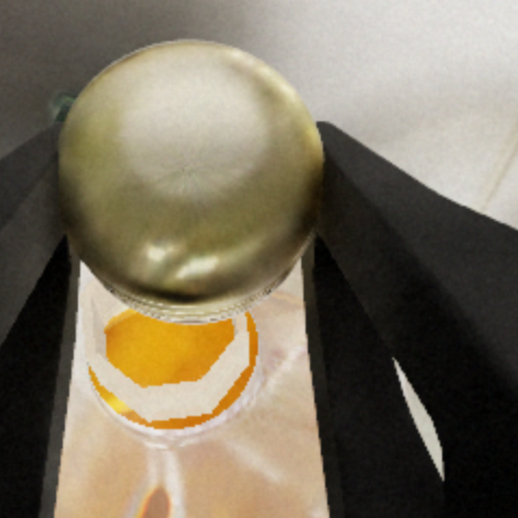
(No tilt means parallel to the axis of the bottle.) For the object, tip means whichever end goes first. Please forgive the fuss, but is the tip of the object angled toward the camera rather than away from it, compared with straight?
No
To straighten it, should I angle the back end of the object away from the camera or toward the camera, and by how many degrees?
Away from the camera, 15 degrees
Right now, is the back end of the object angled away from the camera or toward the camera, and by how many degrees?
Toward the camera, 15 degrees
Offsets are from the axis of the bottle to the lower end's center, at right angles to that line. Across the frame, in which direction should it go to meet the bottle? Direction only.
left
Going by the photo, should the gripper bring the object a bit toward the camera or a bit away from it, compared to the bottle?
A bit toward the camera, 6.4 mm.
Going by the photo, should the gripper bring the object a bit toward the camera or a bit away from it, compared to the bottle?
A bit toward the camera, 6.4 mm.
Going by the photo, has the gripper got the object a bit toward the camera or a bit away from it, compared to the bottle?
A bit away from the camera, 6.4 mm.
